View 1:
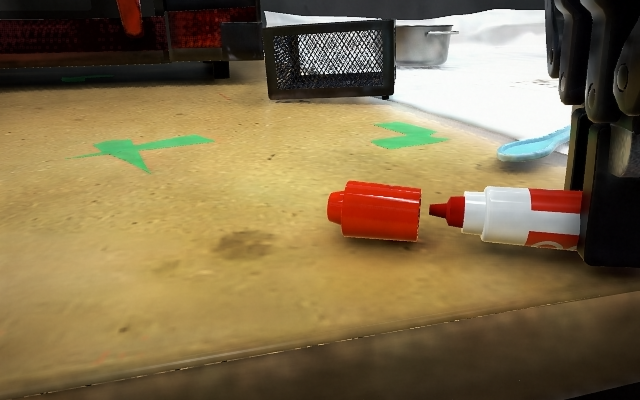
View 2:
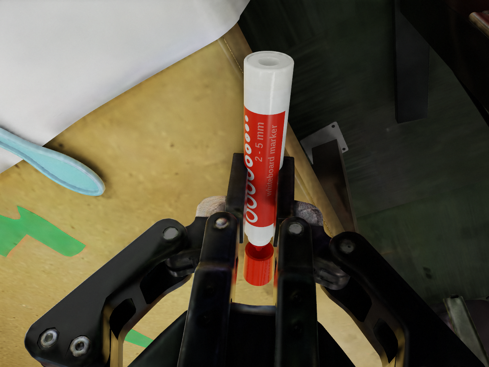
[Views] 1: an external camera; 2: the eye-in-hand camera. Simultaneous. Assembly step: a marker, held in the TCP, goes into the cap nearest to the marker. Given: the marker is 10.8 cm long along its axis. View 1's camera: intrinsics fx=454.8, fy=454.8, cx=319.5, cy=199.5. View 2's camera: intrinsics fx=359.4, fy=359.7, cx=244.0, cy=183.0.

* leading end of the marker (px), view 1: (429, 209)
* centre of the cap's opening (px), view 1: (419, 215)
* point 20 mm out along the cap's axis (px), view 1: (487, 221)
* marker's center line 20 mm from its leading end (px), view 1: (498, 214)
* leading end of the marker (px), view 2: (258, 248)
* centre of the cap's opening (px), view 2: (259, 249)
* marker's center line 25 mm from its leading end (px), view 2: (260, 217)
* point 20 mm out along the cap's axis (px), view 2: (261, 225)
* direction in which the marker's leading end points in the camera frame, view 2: [-0.01, 0.76, 0.66]
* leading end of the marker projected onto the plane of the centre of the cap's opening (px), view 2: (258, 252)
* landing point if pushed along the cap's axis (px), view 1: (419, 208)
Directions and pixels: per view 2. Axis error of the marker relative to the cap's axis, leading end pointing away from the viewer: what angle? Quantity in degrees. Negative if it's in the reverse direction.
1
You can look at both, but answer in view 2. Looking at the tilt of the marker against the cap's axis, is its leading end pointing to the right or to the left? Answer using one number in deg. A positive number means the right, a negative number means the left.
0
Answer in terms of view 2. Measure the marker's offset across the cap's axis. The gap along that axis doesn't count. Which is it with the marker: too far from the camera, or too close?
Too close to the camera, 2.0 mm.
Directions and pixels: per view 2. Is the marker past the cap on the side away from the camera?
No
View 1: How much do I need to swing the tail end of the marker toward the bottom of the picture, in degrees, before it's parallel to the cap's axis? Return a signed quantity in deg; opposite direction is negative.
1
